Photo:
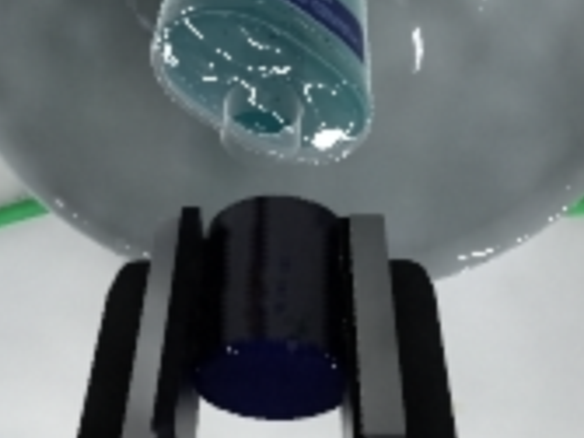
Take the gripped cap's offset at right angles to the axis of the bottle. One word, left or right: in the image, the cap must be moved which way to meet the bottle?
left
